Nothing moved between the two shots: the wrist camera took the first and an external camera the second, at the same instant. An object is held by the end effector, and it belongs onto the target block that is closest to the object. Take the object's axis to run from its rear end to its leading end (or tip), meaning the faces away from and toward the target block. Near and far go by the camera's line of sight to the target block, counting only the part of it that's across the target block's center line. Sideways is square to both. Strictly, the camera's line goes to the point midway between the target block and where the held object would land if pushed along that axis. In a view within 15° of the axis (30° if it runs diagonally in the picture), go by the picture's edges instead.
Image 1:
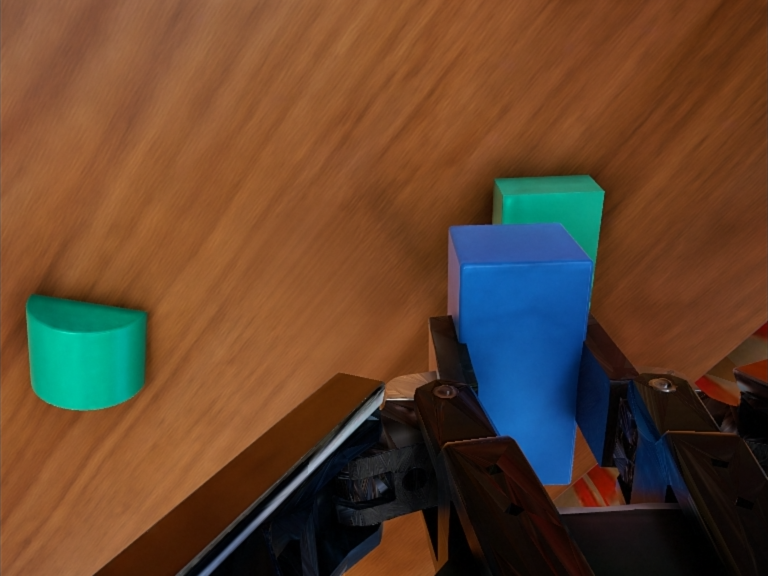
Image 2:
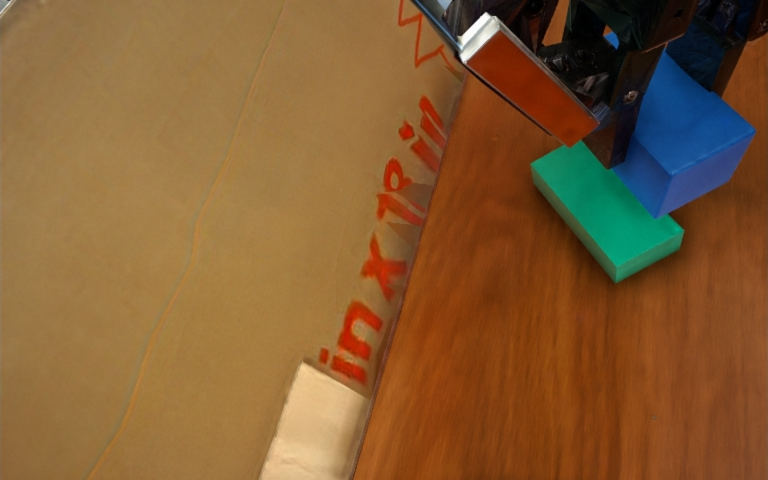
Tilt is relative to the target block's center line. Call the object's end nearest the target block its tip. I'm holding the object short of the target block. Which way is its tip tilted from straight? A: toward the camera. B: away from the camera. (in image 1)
B
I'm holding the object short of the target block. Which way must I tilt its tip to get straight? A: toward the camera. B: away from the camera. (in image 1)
A
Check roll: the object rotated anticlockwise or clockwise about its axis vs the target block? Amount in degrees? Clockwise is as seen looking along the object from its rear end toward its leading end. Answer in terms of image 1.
clockwise, 1 degree
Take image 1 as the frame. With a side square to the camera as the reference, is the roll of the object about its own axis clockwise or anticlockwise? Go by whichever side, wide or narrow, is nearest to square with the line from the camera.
clockwise
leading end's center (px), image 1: (499, 328)
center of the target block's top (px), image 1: (545, 290)
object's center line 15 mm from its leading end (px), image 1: (510, 354)
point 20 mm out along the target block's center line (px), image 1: (563, 325)
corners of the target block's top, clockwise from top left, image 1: (502, 194), (605, 190), (582, 372), (493, 376)
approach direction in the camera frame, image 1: [-0.02, -0.47, 0.88]
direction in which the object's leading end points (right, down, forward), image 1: [-0.01, -0.38, 0.93]
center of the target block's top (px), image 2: (600, 194)
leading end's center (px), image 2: (638, 143)
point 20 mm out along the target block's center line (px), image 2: (601, 163)
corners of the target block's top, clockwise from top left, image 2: (529, 163), (587, 131), (685, 230), (616, 267)
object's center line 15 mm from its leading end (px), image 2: (644, 118)
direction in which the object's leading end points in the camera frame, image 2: [0.27, 0.42, 0.86]
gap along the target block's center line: 18 mm
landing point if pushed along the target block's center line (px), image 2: (635, 171)
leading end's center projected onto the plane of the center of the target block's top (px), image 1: (489, 296)
